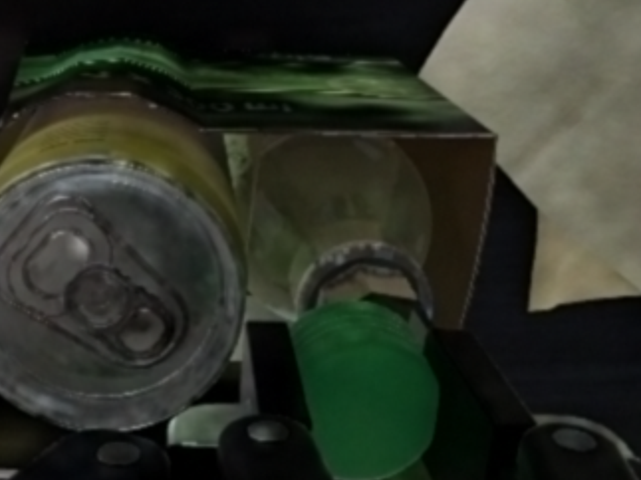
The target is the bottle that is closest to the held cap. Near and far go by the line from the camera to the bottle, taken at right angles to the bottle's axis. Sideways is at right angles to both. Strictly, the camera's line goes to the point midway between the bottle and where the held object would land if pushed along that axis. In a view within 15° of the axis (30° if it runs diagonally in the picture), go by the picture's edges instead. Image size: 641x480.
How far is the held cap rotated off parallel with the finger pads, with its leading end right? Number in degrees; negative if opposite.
0
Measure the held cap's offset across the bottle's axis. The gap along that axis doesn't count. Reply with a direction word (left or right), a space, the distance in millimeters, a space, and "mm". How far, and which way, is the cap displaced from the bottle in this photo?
left 7 mm
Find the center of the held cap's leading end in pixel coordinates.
(344, 366)
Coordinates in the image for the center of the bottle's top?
(380, 346)
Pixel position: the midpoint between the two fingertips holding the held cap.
(351, 375)
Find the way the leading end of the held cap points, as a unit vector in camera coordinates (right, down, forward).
[0.00, -0.38, 0.93]
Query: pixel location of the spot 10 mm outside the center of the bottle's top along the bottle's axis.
(391, 370)
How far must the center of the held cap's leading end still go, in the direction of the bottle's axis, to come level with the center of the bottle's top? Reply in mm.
3 mm
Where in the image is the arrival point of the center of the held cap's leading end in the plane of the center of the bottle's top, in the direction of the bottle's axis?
(341, 358)
